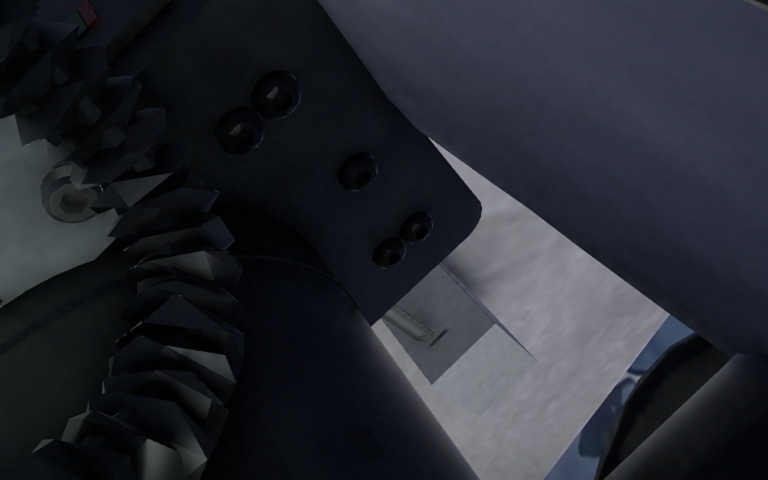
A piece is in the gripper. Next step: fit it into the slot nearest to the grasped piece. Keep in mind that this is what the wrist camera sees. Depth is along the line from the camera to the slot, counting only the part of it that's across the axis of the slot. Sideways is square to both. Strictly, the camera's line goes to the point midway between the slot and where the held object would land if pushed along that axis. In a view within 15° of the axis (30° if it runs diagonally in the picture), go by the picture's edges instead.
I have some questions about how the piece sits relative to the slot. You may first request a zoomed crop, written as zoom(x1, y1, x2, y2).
zoom(380, 290, 480, 390)
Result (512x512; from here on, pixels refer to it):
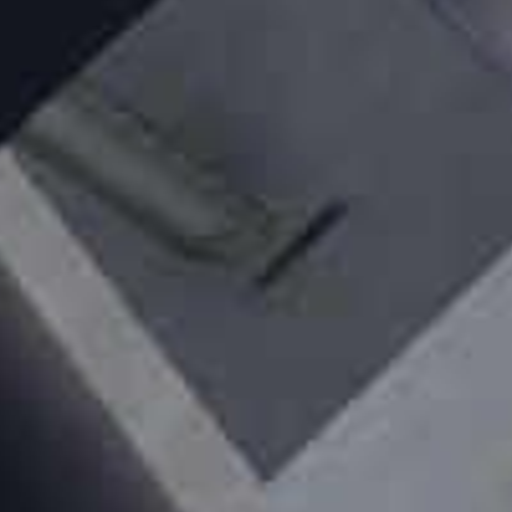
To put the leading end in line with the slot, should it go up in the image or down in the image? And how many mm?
3.5 mm up
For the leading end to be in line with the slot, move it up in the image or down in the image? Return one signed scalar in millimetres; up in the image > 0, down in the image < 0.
3.5
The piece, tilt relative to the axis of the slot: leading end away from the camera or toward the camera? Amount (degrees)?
6° away
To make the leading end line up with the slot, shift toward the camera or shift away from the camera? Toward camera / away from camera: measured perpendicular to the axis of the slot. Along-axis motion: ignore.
toward
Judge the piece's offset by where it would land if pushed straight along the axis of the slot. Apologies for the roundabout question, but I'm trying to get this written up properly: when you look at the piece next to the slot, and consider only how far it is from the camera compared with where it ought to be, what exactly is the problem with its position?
It's too far from the camera
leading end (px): (248, 251)
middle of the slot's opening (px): (298, 244)
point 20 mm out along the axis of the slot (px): (202, 173)
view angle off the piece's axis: 29°
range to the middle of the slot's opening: 35.1 cm
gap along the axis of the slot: 2.5 mm
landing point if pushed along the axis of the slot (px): (259, 260)
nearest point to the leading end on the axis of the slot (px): (286, 235)
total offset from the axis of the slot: 4.4 mm
